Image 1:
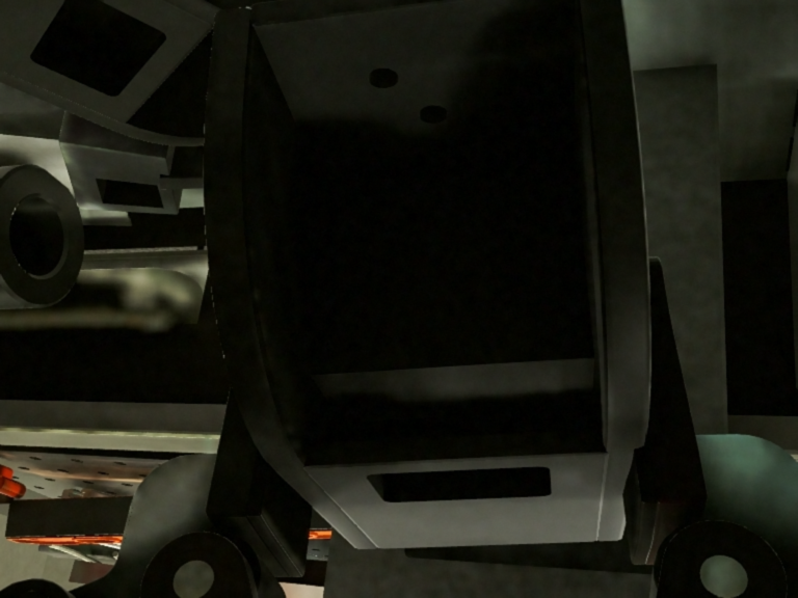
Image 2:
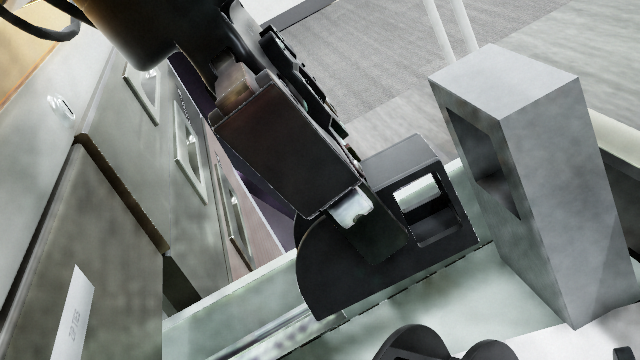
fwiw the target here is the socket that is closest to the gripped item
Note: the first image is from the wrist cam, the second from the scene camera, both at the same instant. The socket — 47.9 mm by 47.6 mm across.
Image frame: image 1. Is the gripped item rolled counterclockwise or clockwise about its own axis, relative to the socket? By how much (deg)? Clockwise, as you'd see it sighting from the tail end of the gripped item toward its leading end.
Counterclockwise, 7°
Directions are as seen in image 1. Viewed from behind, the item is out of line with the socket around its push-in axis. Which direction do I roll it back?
Clockwise
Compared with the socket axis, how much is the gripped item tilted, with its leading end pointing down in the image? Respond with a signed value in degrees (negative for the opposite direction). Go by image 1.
+1
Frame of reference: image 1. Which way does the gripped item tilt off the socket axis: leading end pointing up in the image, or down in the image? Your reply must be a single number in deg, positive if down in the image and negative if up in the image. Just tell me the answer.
+1
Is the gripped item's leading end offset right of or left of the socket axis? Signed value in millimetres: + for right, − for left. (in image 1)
-6.2
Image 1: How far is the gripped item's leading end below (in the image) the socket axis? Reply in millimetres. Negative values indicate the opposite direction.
+1.1
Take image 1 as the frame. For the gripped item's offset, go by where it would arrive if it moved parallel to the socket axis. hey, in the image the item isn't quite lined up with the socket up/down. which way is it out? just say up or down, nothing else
down
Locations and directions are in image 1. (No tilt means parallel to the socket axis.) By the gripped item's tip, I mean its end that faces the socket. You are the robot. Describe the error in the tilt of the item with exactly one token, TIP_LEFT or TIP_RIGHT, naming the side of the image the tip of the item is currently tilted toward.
TIP_LEFT
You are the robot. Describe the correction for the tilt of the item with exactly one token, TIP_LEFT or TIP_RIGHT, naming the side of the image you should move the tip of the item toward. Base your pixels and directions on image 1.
TIP_RIGHT
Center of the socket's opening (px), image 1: (533, 440)
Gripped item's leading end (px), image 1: (480, 416)
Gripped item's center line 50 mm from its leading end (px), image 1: (448, 294)
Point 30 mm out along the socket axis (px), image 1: (505, 391)
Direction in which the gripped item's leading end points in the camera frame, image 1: [0.16, 0.43, 0.89]
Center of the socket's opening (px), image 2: (481, 161)
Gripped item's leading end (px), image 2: (448, 184)
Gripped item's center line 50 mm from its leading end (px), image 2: (352, 232)
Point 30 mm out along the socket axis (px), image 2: (427, 191)
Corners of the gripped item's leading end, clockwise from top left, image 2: (418, 130), (440, 158), (480, 243), (454, 205)
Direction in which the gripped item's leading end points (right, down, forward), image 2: [0.88, -0.46, -0.11]
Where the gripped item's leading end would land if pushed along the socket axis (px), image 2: (486, 163)
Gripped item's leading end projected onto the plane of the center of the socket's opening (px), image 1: (502, 447)
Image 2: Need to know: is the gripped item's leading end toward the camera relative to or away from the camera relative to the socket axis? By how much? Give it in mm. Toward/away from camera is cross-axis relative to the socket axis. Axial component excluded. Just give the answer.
Toward, 6.1 mm
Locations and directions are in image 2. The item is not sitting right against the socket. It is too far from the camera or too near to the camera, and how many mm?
Too near to the camera, by 6.1 mm.
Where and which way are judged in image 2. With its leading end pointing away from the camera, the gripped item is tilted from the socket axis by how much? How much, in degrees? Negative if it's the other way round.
-7
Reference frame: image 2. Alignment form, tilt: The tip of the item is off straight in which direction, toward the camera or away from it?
The tip is off straight by 7° toward the camera.
